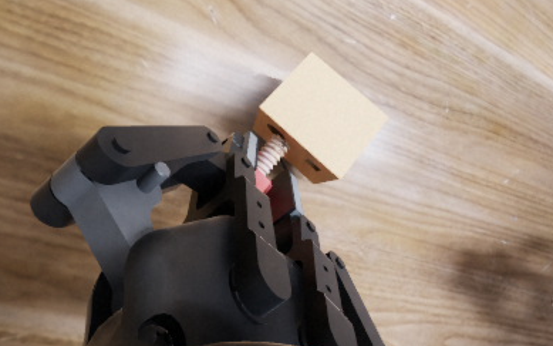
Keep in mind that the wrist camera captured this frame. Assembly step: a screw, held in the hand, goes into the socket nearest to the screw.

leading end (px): (282, 140)
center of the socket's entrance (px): (276, 132)
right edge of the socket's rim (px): (284, 140)
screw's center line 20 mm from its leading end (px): (258, 168)
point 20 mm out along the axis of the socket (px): (251, 159)
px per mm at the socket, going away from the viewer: 0.4
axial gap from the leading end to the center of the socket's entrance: 1.1 mm
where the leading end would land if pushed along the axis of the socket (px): (283, 139)
